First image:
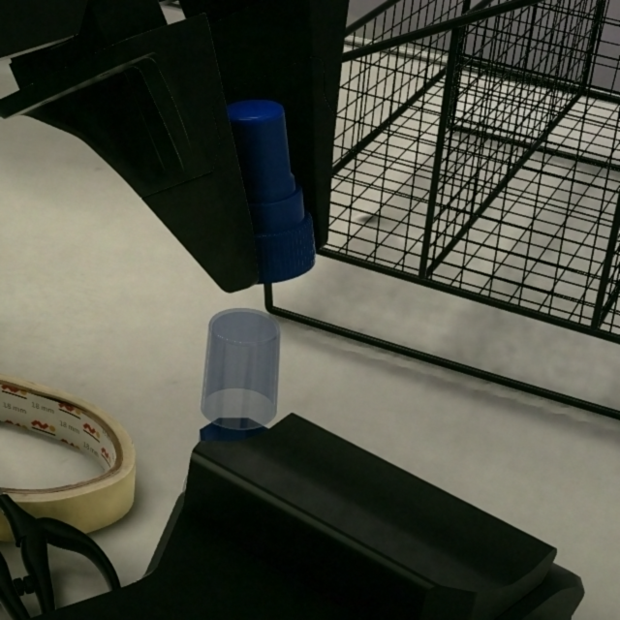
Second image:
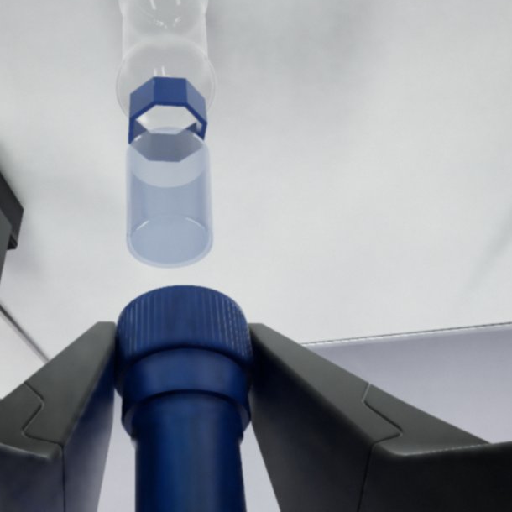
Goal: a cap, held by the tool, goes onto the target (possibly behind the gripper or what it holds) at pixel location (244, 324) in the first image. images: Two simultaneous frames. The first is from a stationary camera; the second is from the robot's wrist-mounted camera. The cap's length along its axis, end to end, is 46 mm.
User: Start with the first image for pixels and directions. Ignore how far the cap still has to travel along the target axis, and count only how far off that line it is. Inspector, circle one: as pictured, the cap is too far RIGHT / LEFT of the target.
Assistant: Right
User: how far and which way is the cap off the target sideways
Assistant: 4.5 mm right
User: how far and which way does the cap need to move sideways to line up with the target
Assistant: 4.5 mm left
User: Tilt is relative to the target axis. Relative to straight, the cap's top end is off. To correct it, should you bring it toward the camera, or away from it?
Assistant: toward
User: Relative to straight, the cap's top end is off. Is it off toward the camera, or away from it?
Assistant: away
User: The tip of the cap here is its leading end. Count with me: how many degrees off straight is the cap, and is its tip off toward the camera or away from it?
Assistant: 6 degrees, toward the camera.
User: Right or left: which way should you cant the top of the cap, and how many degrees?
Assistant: Right, 9 degrees
